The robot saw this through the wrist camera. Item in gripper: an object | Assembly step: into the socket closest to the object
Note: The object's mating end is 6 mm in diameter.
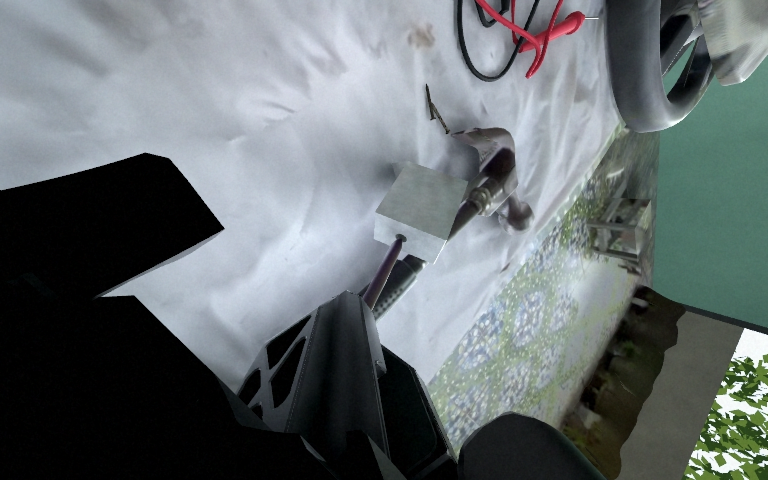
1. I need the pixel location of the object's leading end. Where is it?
[400, 239]

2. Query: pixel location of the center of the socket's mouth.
[401, 238]

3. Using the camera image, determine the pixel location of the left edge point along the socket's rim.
[395, 235]

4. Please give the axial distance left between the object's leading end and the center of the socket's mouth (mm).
1

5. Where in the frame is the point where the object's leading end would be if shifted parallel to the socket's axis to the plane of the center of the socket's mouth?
[400, 238]

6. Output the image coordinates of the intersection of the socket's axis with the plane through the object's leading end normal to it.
[400, 239]

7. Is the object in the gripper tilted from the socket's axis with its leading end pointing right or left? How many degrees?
0 degrees

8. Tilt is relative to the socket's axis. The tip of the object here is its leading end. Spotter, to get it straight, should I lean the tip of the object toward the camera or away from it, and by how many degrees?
Toward the camera, 5°

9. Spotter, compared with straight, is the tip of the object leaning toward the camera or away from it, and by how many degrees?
Away from the camera, 5°
